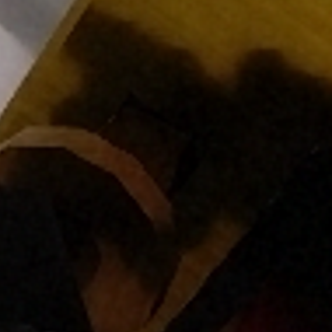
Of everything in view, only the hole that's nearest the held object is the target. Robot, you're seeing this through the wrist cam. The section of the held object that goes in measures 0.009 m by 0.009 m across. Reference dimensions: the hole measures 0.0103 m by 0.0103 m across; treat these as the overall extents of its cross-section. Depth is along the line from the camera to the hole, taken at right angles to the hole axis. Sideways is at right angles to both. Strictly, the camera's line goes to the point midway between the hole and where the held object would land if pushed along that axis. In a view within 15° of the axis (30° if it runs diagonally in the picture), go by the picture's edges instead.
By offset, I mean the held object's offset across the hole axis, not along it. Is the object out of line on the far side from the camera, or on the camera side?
On the camera side, 3.2 mm.

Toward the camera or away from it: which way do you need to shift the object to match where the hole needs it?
Away

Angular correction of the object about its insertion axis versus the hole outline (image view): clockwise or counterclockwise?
clockwise

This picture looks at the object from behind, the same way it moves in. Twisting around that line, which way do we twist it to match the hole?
Clockwise.
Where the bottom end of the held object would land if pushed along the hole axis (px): (157, 137)
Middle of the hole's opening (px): (144, 155)
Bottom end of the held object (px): (152, 143)
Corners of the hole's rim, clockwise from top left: (132, 98), (201, 153), (157, 210), (90, 157)

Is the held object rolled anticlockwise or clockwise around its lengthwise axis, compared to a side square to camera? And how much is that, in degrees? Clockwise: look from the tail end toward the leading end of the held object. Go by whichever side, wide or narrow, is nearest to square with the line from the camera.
Anticlockwise, 17 degrees
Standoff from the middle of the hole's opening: 1.8 mm
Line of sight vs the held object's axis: 34 degrees
